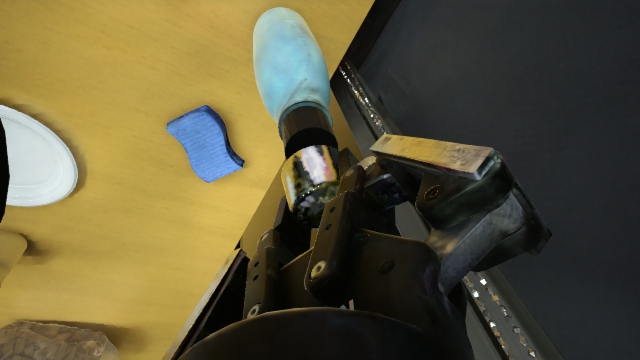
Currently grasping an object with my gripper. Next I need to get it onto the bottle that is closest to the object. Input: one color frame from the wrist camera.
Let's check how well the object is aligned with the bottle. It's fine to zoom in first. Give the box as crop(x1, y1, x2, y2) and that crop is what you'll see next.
crop(230, 110, 350, 230)
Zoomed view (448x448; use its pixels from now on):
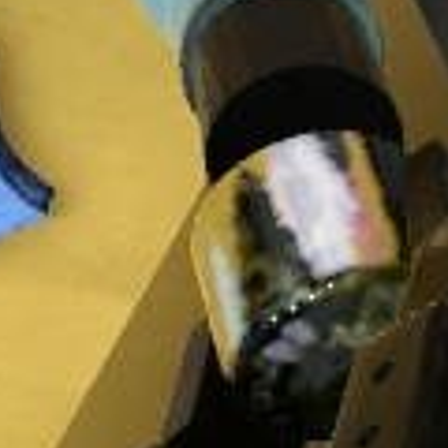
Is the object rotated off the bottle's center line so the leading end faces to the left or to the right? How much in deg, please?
Left, 4.0°
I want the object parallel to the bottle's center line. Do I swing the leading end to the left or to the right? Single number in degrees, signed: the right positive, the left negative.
4.0
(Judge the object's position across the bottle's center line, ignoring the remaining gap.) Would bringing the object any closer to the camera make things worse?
No
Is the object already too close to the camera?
No
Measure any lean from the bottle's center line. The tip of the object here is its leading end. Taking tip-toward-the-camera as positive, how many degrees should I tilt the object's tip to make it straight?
-8.5 degrees
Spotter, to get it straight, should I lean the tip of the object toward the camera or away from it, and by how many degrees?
Away from the camera, 8.5°
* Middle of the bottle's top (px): (305, 153)
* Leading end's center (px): (312, 225)
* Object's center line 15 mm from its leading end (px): (336, 294)
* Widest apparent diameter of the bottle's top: 204 px
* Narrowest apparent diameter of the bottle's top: 167 px
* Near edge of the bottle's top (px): (283, 67)
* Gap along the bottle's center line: 14.1 mm
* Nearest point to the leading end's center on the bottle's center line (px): (318, 203)
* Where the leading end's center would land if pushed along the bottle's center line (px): (299, 175)
